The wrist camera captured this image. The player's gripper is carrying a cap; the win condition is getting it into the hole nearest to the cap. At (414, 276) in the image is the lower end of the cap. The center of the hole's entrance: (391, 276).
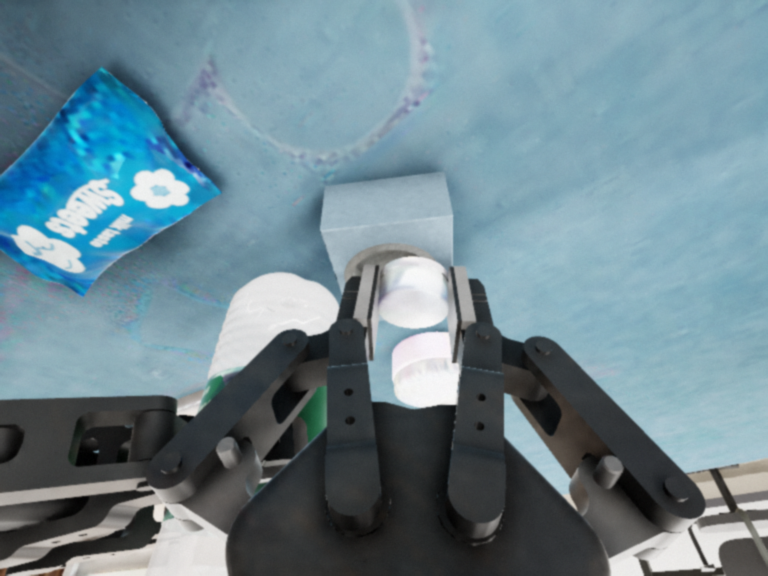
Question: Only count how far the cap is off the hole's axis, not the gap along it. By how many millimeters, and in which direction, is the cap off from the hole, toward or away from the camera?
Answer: 3.1 mm toward the camera

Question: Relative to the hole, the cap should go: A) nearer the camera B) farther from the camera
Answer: B

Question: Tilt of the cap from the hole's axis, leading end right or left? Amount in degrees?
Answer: Right, 6°

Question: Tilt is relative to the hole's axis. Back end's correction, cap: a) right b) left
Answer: a

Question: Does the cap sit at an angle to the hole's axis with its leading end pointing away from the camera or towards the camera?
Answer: Towards

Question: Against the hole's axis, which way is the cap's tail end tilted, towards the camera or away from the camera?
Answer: Away

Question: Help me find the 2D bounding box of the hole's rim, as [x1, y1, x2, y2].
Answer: [353, 250, 430, 299]

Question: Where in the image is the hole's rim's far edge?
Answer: (394, 300)

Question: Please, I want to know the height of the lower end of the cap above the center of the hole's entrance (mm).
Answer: 3.5 mm

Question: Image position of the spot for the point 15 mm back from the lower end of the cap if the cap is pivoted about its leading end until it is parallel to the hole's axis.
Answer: (416, 303)

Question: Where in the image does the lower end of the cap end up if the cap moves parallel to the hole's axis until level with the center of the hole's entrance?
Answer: (413, 270)
